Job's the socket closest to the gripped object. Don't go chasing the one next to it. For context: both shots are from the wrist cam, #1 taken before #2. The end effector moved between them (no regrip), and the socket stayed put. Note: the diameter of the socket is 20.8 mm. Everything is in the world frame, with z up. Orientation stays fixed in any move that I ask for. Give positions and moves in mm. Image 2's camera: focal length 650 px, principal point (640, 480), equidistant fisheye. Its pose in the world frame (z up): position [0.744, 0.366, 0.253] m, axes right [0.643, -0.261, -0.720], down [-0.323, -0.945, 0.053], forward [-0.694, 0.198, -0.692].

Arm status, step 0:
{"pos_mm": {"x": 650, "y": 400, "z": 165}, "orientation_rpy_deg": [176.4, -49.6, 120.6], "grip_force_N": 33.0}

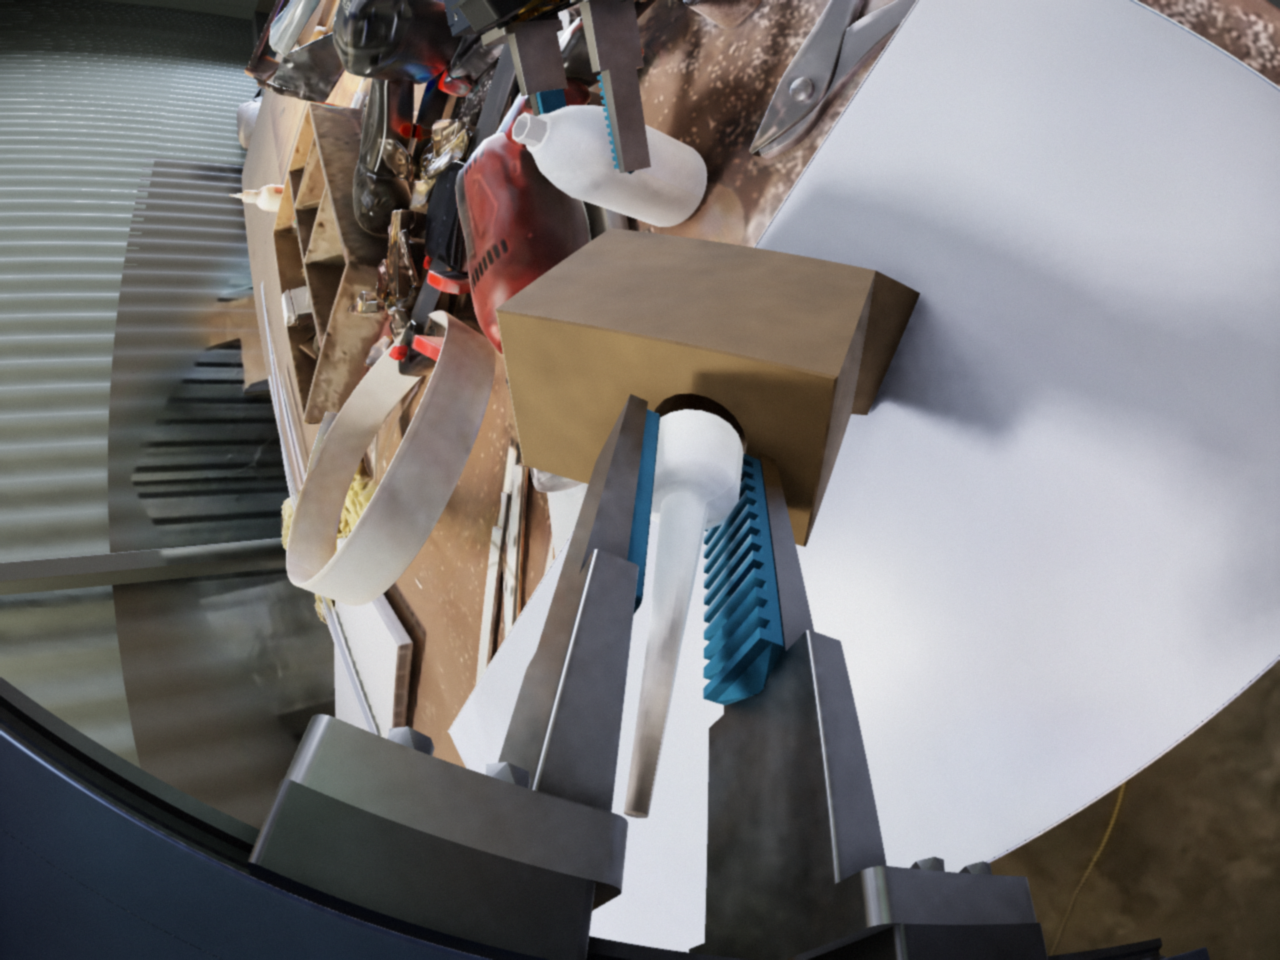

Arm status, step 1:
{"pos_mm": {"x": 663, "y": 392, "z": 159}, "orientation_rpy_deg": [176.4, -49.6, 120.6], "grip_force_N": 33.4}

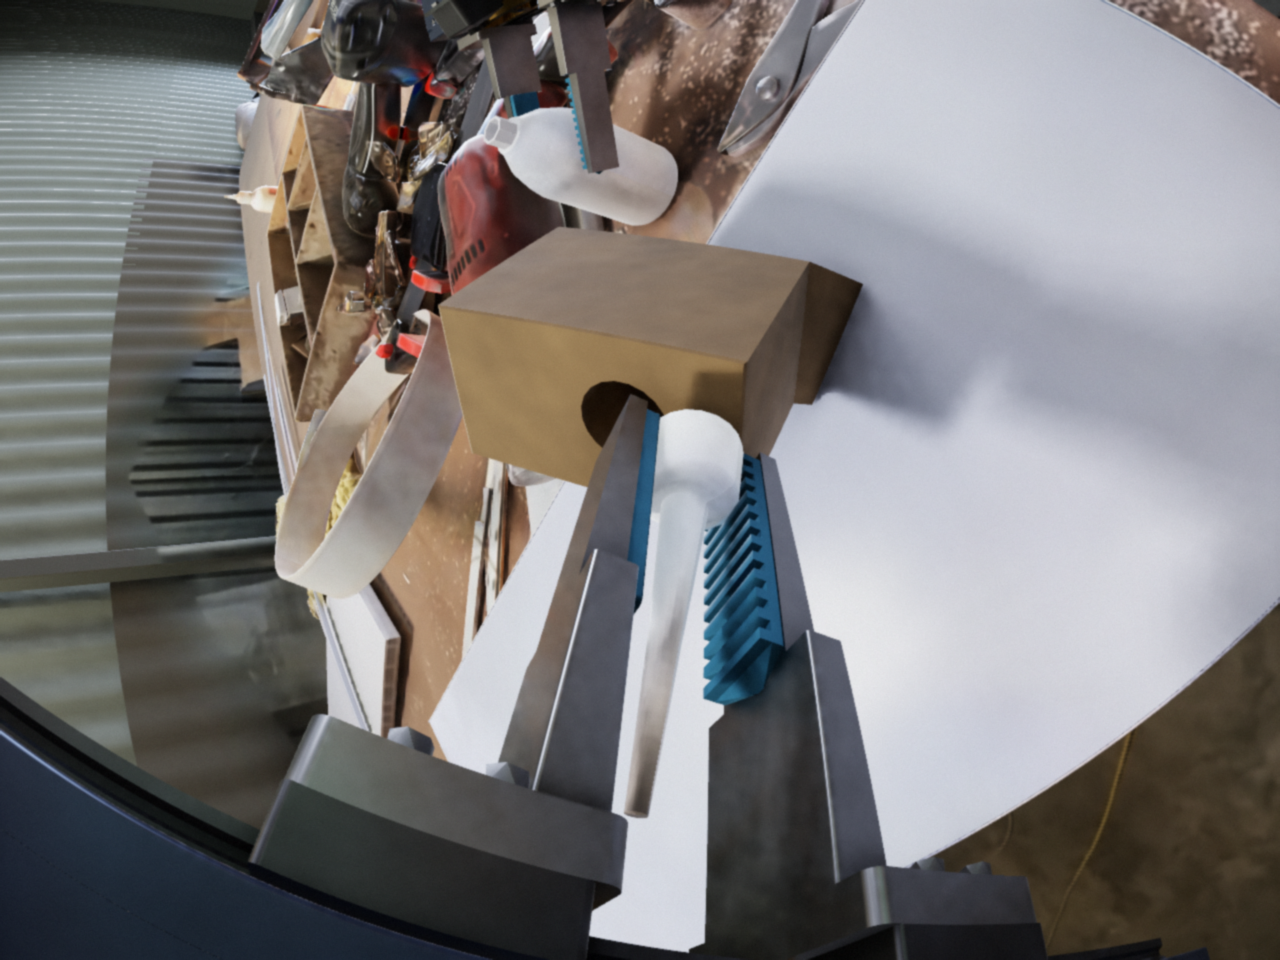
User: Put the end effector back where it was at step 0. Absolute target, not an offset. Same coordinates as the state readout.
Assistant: {"x": 650, "y": 400, "z": 165}
